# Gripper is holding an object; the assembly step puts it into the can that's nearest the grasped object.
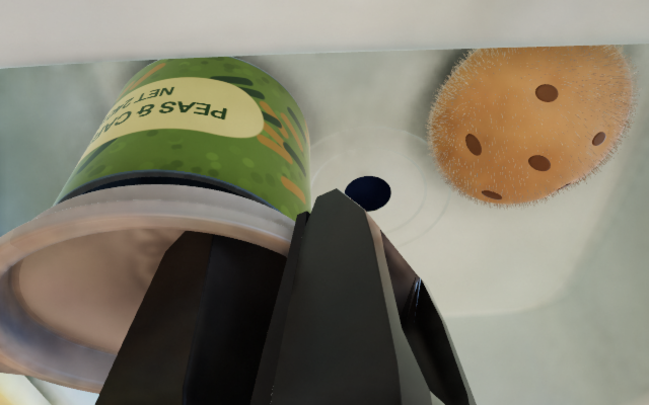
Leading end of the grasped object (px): (179, 288)
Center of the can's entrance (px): (182, 274)
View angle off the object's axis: 57 degrees
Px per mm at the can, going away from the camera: 2.6
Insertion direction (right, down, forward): [-0.04, -0.67, 0.75]
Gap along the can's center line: 1.62 cm
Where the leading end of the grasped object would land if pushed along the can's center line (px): (193, 229)
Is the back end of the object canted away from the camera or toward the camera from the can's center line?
Away
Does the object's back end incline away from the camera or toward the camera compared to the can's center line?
Away
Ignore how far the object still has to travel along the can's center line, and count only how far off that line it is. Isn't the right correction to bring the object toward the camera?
No
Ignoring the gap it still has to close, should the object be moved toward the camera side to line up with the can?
No
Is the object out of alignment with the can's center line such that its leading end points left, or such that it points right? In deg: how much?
Left, 5 degrees
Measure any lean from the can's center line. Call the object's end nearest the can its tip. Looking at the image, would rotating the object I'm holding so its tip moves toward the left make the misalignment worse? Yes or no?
Yes
